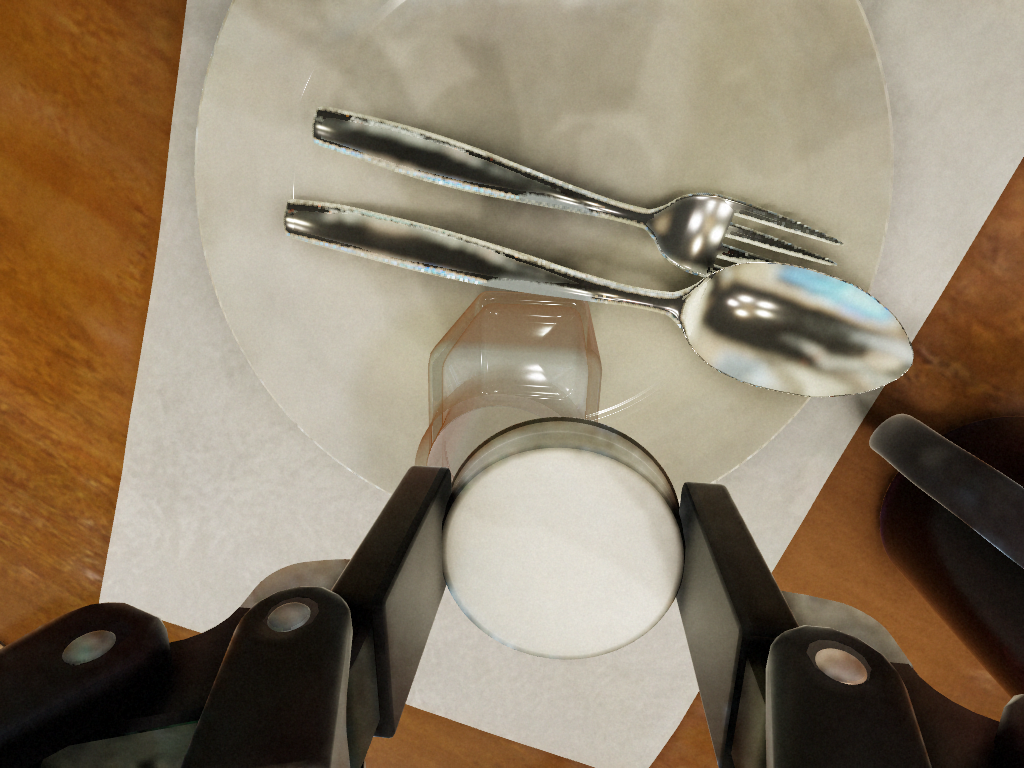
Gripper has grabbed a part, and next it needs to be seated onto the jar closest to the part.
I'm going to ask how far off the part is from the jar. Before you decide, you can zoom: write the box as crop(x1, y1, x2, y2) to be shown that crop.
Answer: crop(290, 288, 770, 768)
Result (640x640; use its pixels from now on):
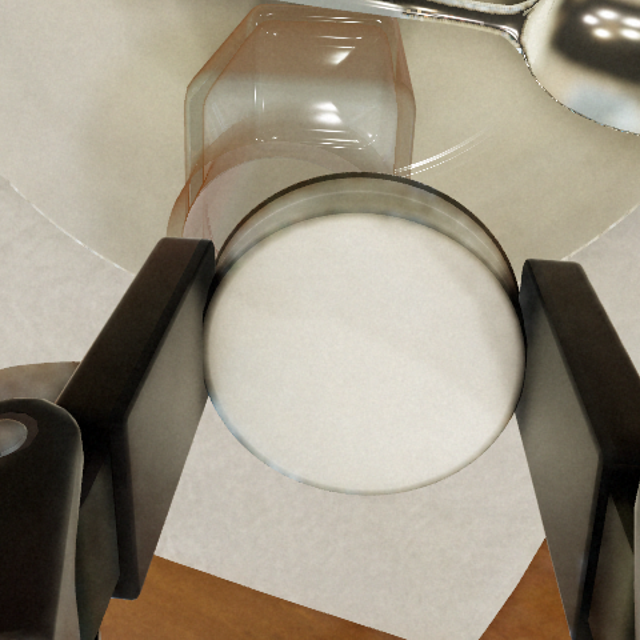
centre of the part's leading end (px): (360, 316)
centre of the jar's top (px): (282, 253)
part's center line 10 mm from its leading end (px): (359, 356)
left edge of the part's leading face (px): (207, 295)
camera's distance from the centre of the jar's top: 12.2 cm
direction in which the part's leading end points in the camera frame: [0.09, -0.29, 0.95]
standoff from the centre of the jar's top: 12.9 mm
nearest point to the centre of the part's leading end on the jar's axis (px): (272, 296)
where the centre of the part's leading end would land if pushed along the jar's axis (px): (361, 271)

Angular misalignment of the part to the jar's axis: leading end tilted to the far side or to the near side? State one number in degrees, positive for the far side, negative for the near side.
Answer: +1

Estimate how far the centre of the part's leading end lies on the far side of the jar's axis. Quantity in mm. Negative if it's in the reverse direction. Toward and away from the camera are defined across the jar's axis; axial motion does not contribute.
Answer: +1.3

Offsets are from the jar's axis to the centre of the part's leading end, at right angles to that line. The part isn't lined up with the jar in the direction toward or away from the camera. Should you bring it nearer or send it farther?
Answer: Nearer

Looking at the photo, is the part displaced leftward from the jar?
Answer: No

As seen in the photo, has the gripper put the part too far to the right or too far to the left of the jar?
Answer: It has put it too far to the right.
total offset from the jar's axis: 12.6 mm
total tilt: 1°
